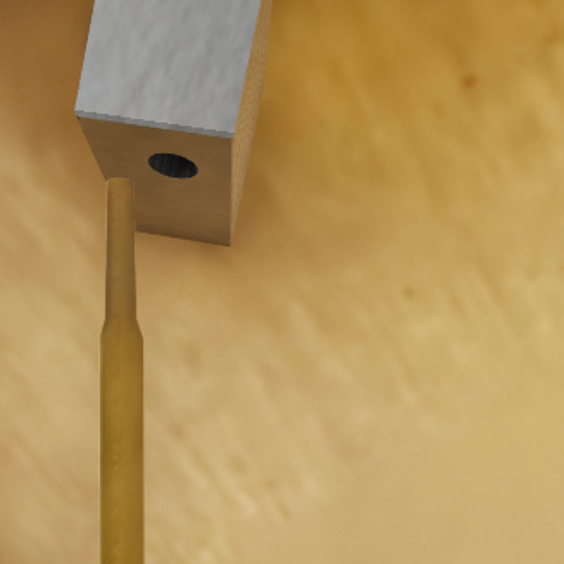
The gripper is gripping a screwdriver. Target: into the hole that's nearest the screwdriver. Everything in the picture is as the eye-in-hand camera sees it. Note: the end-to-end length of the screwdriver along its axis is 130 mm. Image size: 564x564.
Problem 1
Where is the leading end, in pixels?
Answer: (120, 181)

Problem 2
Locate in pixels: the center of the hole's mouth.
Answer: (172, 166)

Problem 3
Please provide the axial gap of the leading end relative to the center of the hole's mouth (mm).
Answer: 5

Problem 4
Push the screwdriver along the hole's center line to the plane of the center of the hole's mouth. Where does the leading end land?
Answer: (128, 137)

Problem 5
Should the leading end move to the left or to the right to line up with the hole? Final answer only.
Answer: Right

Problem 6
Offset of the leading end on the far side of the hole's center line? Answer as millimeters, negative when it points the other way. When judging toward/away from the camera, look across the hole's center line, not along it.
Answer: -5

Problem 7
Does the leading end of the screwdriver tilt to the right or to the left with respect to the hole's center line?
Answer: Left

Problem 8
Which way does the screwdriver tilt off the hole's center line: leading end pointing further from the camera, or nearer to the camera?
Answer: Nearer
